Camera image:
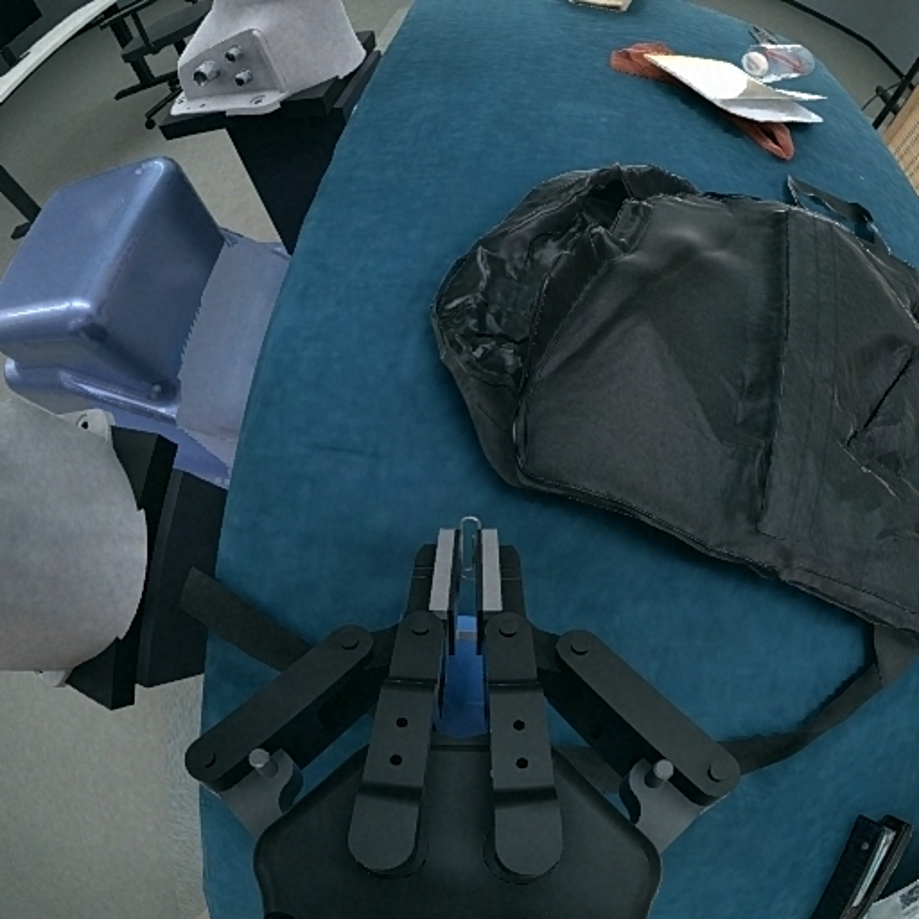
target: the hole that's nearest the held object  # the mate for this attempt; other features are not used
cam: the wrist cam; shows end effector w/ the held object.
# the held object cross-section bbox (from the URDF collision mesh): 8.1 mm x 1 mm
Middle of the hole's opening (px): (472, 635)
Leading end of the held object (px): (468, 580)
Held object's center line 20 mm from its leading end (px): (468, 539)
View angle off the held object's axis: 43.4°
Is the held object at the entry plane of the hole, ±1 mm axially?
No
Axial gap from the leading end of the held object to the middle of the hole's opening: 28.1 mm
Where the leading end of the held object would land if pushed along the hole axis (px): (466, 638)
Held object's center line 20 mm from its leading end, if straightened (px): (470, 531)
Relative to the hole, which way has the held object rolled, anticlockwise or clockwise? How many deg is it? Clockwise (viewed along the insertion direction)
Hard to tell from this view: probably between 16.0° clockwise and 18.0° anticlockwise. I'd look again from closer, or from another side.
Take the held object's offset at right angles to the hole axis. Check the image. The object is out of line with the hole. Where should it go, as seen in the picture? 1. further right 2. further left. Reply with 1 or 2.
1
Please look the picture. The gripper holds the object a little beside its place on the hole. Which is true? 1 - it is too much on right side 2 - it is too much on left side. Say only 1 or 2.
2
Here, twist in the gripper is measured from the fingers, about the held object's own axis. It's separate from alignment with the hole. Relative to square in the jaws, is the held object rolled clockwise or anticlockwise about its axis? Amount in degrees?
Unclear from this view: somewhere between 24.0° clockwise and 10.0° anticlockwise. I'd look again from closer, or from another side.
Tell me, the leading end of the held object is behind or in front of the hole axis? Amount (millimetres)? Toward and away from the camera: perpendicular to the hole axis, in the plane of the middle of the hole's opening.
1.9 mm in front
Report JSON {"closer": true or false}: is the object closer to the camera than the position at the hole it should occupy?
{"closer": true}
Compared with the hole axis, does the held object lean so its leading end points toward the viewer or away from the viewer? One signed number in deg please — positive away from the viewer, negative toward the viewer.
14.1
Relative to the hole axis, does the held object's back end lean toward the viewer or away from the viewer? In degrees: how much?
14.1° toward
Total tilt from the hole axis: 14.1°
